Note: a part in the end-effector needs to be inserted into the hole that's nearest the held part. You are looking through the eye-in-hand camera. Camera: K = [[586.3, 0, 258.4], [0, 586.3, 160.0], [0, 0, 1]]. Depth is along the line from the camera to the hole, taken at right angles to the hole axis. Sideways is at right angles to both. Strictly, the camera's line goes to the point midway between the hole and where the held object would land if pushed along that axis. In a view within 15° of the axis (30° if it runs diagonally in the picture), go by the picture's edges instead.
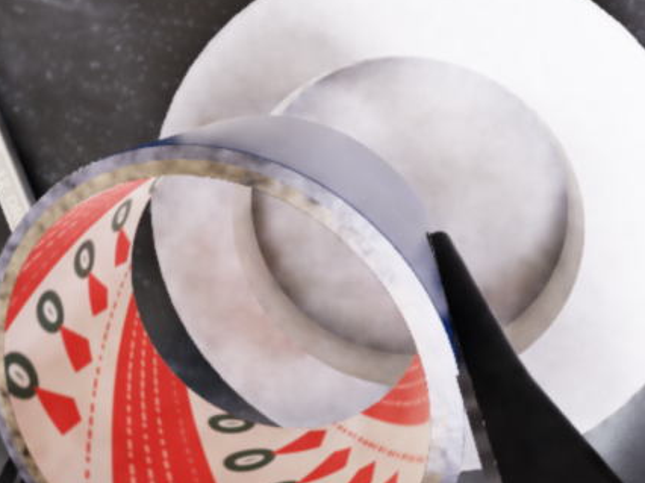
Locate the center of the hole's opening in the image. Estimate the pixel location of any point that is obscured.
[394, 229]

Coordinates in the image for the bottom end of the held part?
[269, 287]

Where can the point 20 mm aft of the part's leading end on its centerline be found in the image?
[245, 323]

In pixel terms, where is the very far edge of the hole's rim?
[325, 364]

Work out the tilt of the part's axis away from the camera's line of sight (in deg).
26.3

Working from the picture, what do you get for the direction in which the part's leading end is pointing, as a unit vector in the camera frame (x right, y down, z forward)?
[0.27, -0.17, 0.95]

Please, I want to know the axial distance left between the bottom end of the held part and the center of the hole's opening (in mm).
13.8

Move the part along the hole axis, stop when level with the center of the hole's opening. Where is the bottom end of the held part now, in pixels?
[283, 267]

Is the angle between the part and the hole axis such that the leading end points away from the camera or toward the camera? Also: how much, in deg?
0.4° away

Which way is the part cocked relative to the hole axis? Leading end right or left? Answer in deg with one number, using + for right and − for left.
-0.3

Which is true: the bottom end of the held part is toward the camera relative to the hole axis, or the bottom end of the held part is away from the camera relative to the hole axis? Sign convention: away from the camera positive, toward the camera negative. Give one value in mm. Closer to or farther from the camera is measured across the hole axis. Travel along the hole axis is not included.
22.8

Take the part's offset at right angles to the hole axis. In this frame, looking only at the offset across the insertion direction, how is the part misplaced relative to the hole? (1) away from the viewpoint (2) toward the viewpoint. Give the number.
1
